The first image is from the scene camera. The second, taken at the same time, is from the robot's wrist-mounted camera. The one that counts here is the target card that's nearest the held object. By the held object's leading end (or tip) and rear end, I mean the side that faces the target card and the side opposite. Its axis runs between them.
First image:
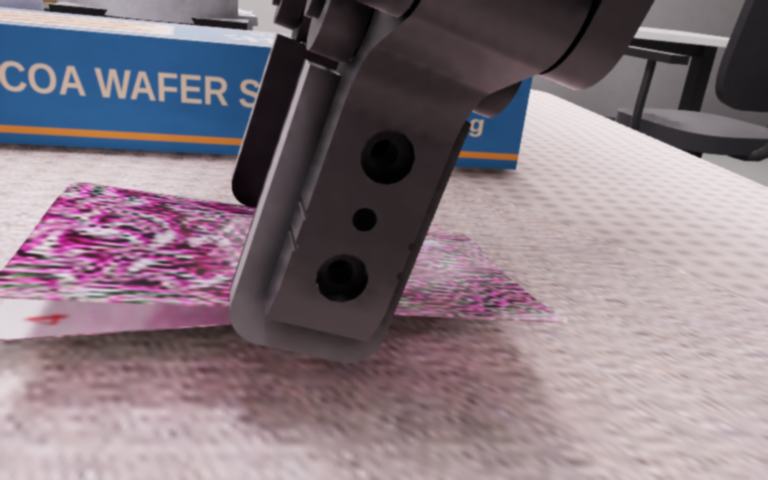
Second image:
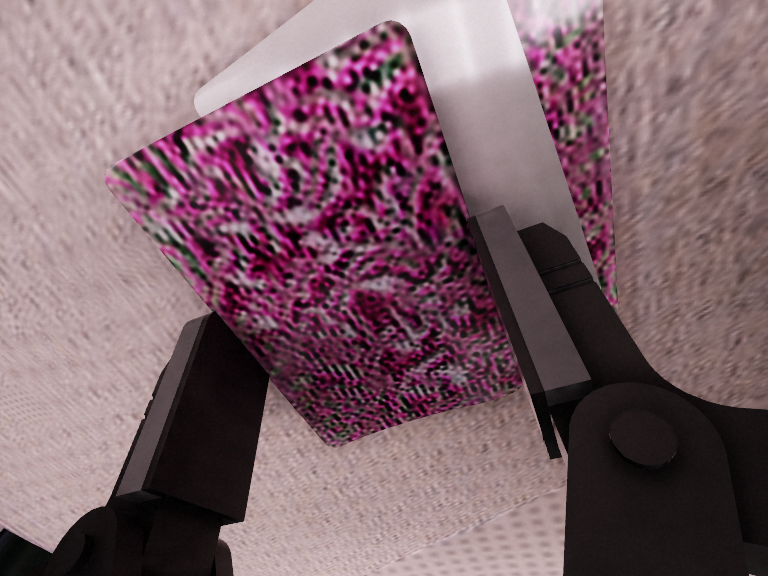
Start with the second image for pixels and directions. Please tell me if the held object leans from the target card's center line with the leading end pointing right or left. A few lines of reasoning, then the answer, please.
Leading end at [356, 299]
10 mm back along its center line: [354, 329]
If it were straight, that would be at [349, 327]
The difference has a component of 5.3 px right
At about 5.08 px/mm, that's 5.3 / 5.08 = 1.0 mm
Its rear end leans asin(1.0 / 10) = 6° that way, so its leading end points left
Final answer: Left
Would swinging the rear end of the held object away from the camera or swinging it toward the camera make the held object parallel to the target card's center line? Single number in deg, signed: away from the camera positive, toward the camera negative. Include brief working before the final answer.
Leading end at [356, 299]
10 mm back along its center line: [354, 329]
If it were straight, that would be at [349, 327]
The difference has a component of 1.8 px away from the camera
At about 4.0 px/mm, that's 1.8 / 4.0 = 0.4 mm
Its rear end leans asin(0.4 / 10) = 2° that way, so its leading end points toward the camera
Final answer: -2
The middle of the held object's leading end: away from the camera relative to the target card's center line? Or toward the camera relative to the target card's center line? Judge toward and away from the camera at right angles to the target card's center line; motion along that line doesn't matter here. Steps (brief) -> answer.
The second image: leading end at [356, 299], target card at [424, 223]
The first image: leading end at [290, 257], target card at [244, 257]
Let g be the gap along the axis, d the offset away from the second image's camera, and s the offset to the right in the second image
s ≈ -12.4 mm
In the second image it looks 15.6 mm out along the axis: 0.38 g + 0.91 d + 0.18 s = 15.6
In the first image it looks 0.2 mm out along the axis: 0.92 g - 0.19 d + 0.35 s = 0.2
Solving: g = 8.3 mm, d = 16.1 mm
Final answer: Away
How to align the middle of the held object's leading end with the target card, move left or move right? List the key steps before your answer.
Leading end at [356, 299], target card at [424, 223]
Gap along the axis ≈ 8.3 mm
Pushed straight on, it lands at [361, 280]
Its miss has a component of 55.0 px left
Scale that way ≈ 4.43 px/mm
Offset = 55.0 / 4.43 = 12.4 mm
Final answer: Right
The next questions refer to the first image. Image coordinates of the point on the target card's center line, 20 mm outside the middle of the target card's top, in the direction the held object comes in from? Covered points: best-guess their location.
[247, 167]
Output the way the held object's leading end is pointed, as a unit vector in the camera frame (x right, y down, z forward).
[-0.18, 0.94, 0.28]
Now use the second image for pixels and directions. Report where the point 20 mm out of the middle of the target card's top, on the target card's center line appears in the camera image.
[425, 268]
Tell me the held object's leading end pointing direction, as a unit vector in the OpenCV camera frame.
[-0.02, -0.57, 0.82]
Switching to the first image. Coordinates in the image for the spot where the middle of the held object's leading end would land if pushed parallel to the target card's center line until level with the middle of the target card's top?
[288, 296]
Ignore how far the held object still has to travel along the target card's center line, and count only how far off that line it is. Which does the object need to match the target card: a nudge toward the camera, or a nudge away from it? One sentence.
It needs a nudge away from the camera.
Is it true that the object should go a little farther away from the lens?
Yes
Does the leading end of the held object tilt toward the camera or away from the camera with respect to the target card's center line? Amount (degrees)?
Toward, 4°
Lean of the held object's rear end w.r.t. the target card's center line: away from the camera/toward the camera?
Away
